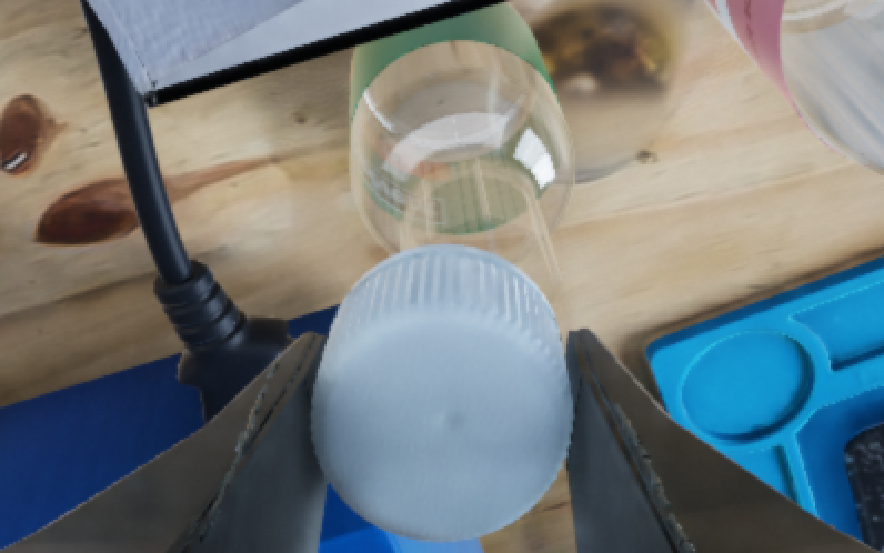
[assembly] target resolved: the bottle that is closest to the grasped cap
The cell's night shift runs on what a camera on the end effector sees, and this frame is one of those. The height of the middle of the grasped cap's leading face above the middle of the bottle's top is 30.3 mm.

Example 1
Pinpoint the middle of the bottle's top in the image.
(483, 285)
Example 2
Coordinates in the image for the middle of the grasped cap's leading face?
(445, 354)
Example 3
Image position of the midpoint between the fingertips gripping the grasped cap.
(445, 321)
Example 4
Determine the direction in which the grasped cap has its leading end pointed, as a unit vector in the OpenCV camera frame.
[-0.04, -0.27, 0.96]
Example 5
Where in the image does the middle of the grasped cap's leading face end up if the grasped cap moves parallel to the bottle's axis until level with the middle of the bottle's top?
(431, 240)
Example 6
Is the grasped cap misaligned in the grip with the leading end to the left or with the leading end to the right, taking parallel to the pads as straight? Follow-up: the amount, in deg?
0.6° left
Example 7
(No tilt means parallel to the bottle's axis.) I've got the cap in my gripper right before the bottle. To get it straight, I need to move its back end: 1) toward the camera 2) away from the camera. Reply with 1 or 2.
2
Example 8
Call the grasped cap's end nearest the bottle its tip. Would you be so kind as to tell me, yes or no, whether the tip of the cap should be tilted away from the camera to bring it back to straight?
No
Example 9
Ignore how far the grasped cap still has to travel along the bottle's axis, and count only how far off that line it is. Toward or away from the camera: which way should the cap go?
Away from the camera
